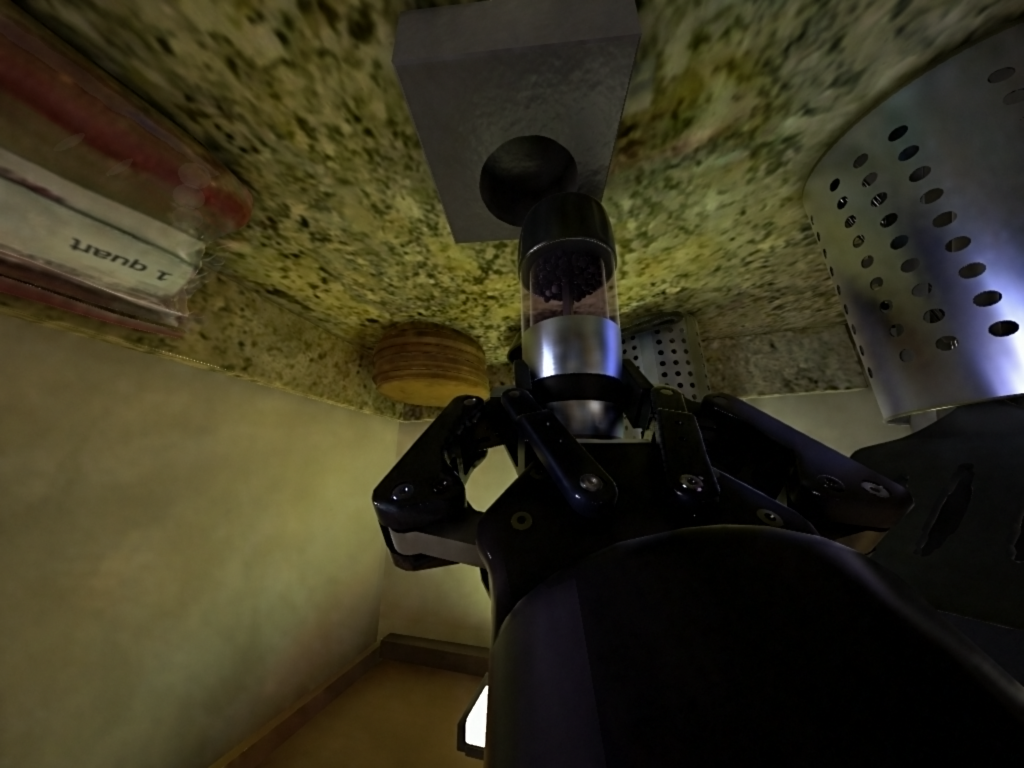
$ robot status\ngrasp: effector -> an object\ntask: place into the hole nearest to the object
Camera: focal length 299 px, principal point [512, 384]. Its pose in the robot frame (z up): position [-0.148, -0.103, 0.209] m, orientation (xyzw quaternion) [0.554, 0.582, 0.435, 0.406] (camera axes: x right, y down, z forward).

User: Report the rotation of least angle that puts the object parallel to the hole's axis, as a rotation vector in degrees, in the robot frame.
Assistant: [-1, 0, 0]
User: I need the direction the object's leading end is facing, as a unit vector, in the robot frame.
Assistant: [0.00, 0.02, -1.00]
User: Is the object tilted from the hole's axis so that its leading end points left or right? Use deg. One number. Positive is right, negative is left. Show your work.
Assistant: Leading end at [563, 227]
50 mm back along its center line: [567, 293]
If it were straight, that would be at [568, 293]
The difference has a component of 1.4 px left
At about 1.68 px/mm, that's 1.4 / 1.68 = 0.8 mm
Its tail end leans asin(0.8 / 50) = 1° that way, so its leading end points right
=> +1
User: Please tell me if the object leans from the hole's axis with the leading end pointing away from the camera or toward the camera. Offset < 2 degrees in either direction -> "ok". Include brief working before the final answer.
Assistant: If it were straight, the object would be seen about 46° from end-on
It's seen about 46° from end-on
Its tail end leans 46 - 46 = 0°
=> ok
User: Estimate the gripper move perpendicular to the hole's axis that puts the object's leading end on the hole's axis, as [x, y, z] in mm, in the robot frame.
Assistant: [-12.4, -24.1, 0.0]
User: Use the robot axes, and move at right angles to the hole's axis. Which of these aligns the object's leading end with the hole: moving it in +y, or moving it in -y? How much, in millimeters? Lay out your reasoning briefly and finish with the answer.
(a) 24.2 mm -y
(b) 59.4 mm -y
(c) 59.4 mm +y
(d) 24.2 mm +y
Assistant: Move right ≈ -21.0 mm, along [-0.21, 0.98, 0.00]
Move away from the camera ≈ -17.2 mm, along [0.98, 0.21, 0.00]
y: -21.0 × 0.98 + -17.2 × 0.21 = -24.2 mm
=> a
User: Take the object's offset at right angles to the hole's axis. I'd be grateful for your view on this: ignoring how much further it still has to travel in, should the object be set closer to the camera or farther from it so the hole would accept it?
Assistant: closer
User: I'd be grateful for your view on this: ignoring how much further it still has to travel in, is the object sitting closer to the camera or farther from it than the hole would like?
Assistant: farther
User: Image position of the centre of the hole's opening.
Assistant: [528, 188]
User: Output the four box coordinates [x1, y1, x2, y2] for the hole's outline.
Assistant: [479, 135, 578, 227]
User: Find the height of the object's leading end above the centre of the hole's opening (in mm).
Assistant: 17.1
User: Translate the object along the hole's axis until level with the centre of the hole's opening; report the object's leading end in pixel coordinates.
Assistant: [562, 207]
